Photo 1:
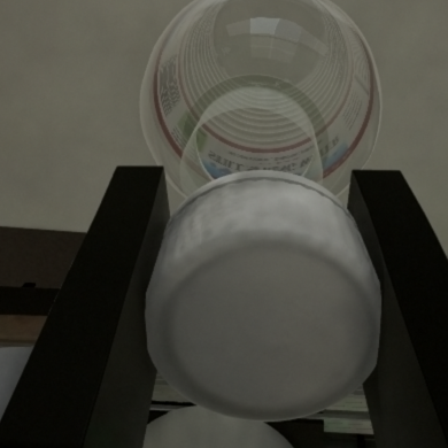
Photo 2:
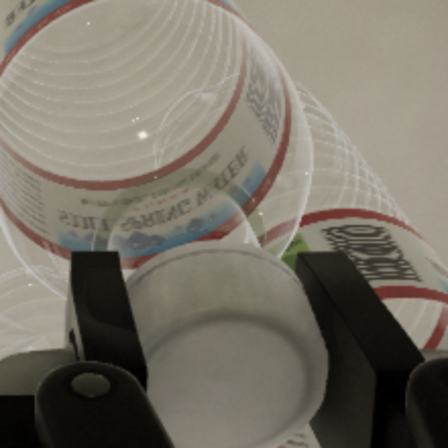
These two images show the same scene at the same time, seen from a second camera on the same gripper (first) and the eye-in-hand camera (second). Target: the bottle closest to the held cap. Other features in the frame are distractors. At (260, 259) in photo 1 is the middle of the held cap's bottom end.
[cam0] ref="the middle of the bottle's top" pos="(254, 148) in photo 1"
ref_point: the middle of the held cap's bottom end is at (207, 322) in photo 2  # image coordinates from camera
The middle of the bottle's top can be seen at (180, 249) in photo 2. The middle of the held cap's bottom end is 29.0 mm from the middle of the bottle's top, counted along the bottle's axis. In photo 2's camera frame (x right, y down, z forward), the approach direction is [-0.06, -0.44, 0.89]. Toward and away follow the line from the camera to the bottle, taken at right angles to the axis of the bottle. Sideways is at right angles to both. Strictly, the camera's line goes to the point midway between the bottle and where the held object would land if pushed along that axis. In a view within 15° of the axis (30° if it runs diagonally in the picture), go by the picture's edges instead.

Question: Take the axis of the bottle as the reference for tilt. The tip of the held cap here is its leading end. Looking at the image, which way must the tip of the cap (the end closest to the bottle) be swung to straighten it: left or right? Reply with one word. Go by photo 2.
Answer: left
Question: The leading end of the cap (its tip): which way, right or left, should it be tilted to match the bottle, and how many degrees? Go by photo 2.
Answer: Left, 2.8°
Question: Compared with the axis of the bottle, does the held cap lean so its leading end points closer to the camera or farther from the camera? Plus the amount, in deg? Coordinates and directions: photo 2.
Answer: Farther, 1.3°
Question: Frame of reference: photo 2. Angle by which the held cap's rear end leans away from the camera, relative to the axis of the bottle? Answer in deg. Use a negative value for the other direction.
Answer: -1.3
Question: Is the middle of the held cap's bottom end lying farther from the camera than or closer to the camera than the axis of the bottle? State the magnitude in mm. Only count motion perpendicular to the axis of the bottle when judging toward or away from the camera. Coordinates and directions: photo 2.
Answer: Closer, 6 mm
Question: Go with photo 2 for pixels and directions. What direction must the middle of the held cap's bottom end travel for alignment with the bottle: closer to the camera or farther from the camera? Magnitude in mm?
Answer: Farther, 6 mm
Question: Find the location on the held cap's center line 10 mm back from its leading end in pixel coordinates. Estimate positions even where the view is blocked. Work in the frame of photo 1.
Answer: (262, 307)
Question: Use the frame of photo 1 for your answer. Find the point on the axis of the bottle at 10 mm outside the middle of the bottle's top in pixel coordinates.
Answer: (251, 168)
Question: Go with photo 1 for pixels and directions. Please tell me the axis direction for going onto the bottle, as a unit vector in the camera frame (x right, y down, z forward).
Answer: [0.07, -0.31, 0.95]
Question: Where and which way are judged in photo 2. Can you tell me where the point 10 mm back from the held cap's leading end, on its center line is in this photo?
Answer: (220, 365)
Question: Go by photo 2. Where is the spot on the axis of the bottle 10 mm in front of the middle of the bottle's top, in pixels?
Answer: (192, 282)
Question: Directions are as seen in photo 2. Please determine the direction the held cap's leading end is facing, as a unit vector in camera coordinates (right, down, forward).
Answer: [-0.01, -0.44, 0.90]
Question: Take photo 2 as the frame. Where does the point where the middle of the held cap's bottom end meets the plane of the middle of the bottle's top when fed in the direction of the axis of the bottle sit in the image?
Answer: (168, 220)
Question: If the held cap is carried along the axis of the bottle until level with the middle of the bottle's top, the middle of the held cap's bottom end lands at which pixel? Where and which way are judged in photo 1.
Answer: (265, 175)
